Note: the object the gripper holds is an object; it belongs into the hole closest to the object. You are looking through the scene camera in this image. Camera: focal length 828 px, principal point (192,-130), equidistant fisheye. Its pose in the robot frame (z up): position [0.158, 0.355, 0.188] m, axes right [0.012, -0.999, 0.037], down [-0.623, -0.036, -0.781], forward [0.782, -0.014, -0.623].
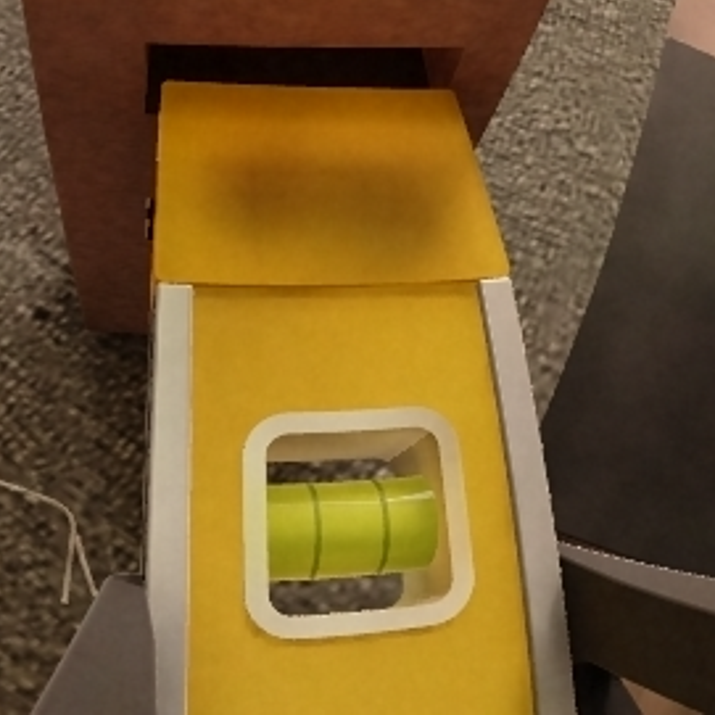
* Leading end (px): (307,103)
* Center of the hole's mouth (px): (301,84)
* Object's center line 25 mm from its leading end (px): (322,273)
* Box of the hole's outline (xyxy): [144, 42, 465, 116]
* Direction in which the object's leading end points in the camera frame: [0.01, -0.62, 0.78]
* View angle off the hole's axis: 54°
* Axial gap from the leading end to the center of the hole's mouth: 1 mm
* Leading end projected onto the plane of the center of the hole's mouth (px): (306,94)

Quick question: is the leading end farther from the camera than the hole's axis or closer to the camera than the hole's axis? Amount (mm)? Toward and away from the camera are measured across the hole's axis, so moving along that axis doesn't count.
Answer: 3 mm farther

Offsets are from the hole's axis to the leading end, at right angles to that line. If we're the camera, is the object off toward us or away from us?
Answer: away from us

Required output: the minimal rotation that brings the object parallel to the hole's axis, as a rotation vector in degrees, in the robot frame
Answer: [0, 0, 0]

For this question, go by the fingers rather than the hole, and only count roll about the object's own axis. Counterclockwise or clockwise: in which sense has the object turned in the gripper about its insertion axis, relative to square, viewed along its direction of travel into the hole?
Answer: Counterclockwise

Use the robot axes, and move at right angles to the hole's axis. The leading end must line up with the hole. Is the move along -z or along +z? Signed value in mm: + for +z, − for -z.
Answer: 2

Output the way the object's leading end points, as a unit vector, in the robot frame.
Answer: [1.00, 0.00, 0.00]

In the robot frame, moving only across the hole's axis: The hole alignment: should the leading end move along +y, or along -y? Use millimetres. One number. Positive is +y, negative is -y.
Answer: 1

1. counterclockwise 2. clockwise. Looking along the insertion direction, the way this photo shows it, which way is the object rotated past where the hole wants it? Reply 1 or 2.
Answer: 2

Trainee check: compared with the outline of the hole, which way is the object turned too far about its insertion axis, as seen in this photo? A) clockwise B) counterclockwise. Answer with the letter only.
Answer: A

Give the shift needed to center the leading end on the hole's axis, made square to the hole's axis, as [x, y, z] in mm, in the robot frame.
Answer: [0.0, 1.0, 2.4]

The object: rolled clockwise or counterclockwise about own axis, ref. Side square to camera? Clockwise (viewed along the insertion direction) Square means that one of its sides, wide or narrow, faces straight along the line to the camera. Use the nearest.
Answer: Clockwise
